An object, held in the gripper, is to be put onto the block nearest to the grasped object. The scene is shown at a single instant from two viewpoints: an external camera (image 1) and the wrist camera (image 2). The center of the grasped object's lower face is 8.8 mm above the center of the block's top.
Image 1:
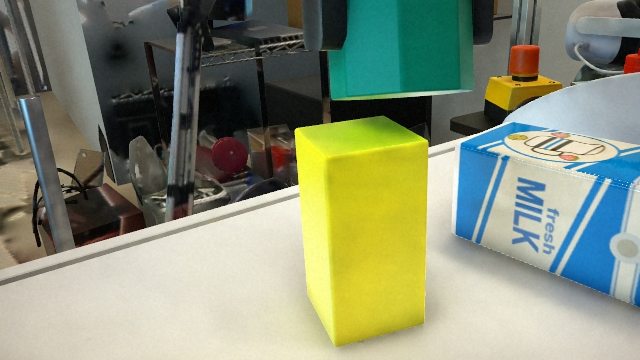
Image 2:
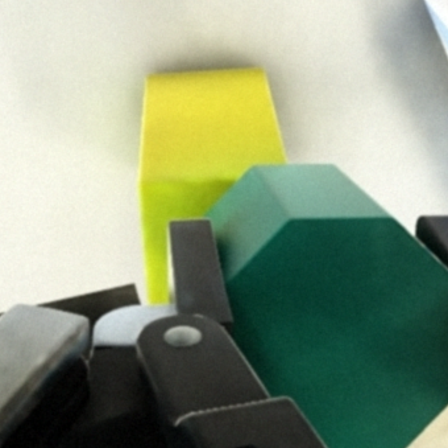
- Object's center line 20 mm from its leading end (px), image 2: (316, 298)
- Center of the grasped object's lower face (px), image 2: (294, 262)

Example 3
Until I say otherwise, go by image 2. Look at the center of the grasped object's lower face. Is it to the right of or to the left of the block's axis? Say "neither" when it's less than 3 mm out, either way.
Right

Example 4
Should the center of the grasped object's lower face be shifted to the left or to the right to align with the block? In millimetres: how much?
14.1 mm left
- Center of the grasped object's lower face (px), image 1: (401, 95)

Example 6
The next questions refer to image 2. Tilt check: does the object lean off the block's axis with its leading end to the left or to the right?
Left

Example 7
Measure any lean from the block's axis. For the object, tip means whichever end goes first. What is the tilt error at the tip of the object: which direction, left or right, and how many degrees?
Left, 5.7°
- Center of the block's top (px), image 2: (217, 246)
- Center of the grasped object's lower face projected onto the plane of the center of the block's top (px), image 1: (401, 125)
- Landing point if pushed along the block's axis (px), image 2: (289, 238)

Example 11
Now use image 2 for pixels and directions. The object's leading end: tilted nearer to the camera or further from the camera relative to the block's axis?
Further

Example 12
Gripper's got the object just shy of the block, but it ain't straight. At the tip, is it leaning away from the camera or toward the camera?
Away
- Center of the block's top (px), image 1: (357, 133)
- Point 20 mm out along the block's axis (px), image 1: (355, 61)
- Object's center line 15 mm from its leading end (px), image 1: (399, 41)

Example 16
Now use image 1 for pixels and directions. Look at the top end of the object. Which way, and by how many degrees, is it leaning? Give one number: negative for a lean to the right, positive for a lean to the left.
+1.8°

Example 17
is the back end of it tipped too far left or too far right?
left
